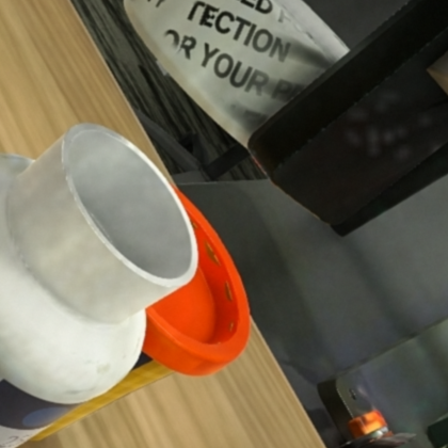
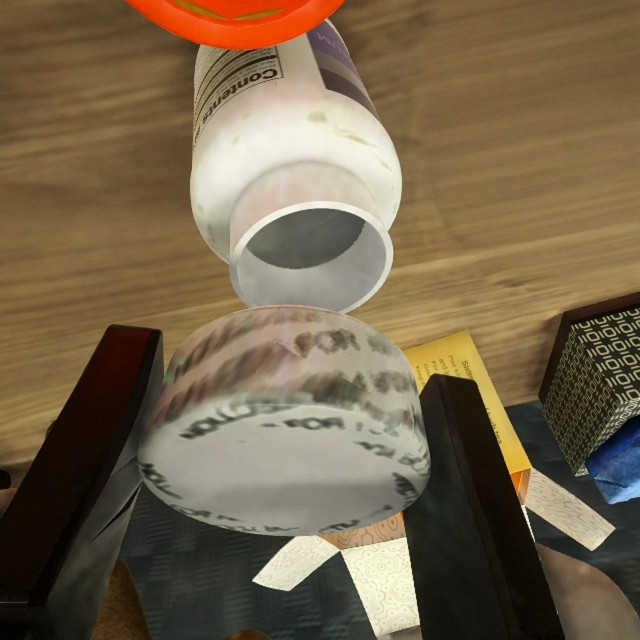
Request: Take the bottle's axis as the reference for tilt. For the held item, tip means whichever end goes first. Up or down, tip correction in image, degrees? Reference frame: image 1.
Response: Up 7°
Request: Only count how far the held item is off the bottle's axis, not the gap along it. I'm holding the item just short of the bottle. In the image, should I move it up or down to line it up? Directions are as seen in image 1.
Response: down
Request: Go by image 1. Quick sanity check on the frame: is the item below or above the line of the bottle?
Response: Above
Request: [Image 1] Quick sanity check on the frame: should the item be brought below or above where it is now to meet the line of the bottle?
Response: Below
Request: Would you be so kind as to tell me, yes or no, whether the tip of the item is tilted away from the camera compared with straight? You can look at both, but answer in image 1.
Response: No
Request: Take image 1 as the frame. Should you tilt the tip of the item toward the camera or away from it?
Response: away
